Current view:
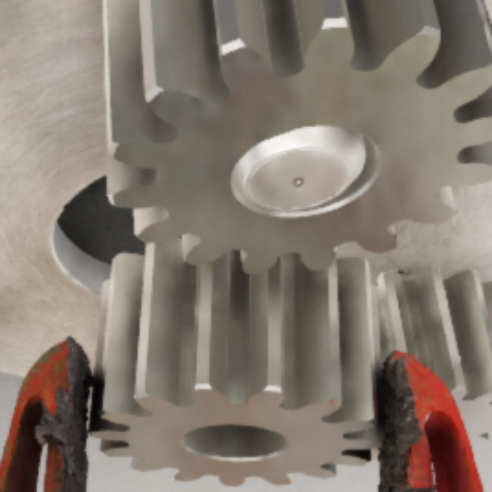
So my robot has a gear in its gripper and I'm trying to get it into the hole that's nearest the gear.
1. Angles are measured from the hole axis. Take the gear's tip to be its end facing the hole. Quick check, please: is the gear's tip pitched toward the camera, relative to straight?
No

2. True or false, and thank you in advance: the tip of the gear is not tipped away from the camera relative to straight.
False

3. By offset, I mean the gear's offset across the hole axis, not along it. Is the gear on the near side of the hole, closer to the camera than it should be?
Yes

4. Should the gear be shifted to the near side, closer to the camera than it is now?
No

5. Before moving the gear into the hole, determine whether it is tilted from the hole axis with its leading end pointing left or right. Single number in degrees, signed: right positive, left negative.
6

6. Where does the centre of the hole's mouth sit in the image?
(198,242)

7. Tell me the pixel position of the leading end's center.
(237,292)

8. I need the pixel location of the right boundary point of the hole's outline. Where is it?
(344,227)

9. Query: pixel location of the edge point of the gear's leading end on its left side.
(105,293)

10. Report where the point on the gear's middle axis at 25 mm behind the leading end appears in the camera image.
(234,443)

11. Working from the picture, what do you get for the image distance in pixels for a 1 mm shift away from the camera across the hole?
3.0

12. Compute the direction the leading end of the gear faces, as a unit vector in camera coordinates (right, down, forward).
[0.06, -0.90, 0.43]

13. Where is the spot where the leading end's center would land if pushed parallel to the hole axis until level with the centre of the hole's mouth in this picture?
(228,210)
